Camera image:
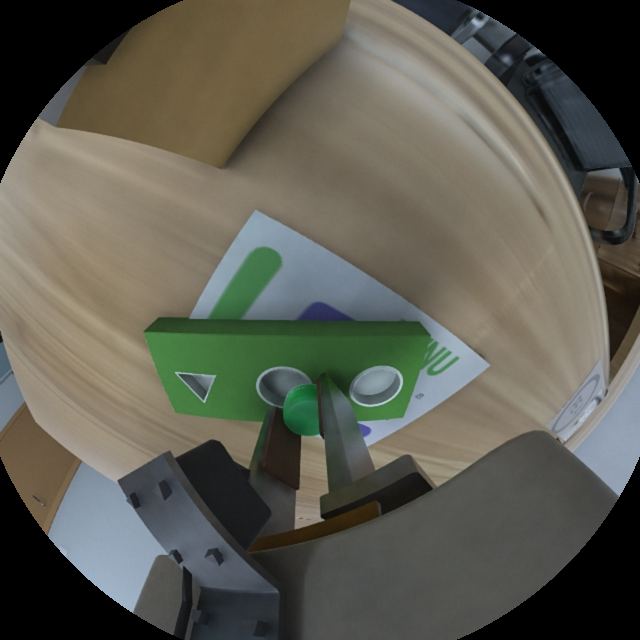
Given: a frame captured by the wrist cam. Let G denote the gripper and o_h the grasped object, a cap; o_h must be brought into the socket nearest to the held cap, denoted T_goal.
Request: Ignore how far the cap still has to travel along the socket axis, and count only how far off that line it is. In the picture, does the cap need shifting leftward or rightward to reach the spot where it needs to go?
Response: It needs shifting leftward.
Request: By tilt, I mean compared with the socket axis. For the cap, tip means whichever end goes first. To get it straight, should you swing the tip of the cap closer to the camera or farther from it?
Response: closer
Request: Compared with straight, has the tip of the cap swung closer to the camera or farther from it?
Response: farther
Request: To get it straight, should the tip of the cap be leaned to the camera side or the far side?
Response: Lean it 10° to the camera side.
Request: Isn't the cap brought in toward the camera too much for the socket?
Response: No
